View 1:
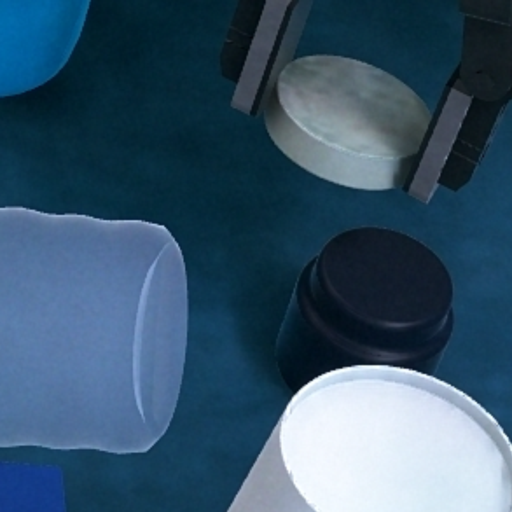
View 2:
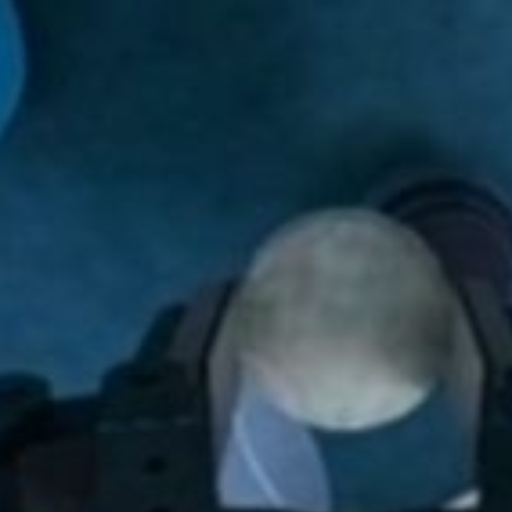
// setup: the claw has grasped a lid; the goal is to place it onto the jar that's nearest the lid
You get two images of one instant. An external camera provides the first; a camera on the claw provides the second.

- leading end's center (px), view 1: (342, 138)
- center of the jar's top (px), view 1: (387, 274)
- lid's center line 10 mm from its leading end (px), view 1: (355, 105)
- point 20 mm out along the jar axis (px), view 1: (409, 217)
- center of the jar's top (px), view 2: (446, 278)
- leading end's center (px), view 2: (345, 312)
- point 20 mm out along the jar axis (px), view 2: (456, 315)
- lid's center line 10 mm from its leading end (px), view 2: (345, 327)
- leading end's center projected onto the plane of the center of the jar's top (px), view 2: (346, 257)
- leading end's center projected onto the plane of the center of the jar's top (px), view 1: (312, 223)

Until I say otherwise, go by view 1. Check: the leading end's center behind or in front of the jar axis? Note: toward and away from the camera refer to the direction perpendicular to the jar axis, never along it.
behind

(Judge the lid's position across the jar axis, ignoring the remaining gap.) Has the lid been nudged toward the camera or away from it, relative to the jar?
Away from it

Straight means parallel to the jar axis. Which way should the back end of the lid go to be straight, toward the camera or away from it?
Toward the camera, by 8°.

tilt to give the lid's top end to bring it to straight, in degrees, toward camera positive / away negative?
+8°

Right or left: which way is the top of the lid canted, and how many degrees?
Right, 2 degrees

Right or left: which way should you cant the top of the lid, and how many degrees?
Left, 2 degrees

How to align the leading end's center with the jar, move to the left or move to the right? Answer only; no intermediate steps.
right

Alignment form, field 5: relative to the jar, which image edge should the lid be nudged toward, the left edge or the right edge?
Right edge
